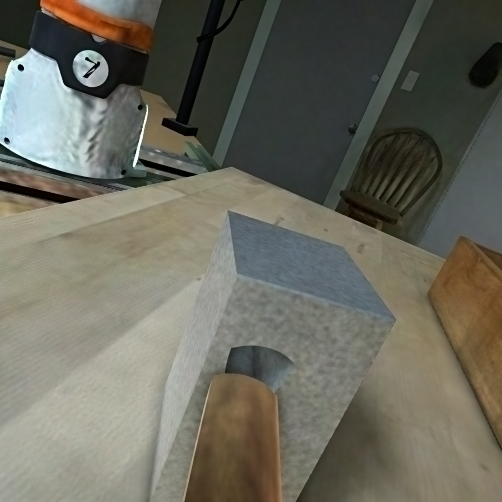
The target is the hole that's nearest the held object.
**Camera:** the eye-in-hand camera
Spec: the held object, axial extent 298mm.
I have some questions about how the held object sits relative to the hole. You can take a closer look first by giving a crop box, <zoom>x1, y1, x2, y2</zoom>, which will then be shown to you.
<zoom>110, 262, 350, 502</zoom>
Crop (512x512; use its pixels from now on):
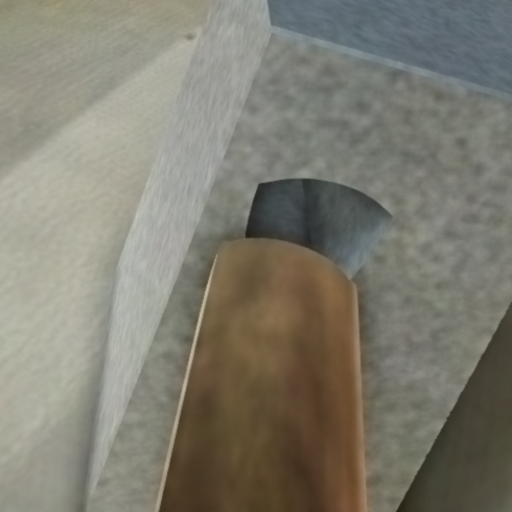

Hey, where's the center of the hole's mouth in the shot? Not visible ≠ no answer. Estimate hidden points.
(309,240)

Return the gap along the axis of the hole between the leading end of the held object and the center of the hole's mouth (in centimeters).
1.2 cm

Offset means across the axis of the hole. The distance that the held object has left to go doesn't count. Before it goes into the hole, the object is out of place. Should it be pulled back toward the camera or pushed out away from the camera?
Pushed out

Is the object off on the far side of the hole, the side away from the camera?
No

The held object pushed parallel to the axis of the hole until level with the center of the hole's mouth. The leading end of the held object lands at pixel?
(264,216)

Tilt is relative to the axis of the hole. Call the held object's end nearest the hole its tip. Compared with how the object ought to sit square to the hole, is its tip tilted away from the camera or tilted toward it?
Away from the camera

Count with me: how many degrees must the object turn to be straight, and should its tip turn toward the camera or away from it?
2 degrees, toward the camera.

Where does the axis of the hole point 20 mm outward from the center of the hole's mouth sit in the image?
(333,396)

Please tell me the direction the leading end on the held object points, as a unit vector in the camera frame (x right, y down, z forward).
[0.05, -0.37, 0.93]

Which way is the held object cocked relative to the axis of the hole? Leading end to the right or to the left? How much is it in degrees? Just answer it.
right, 8°

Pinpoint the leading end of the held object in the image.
(271,298)

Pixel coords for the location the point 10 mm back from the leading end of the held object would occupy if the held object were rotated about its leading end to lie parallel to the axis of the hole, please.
(279,387)
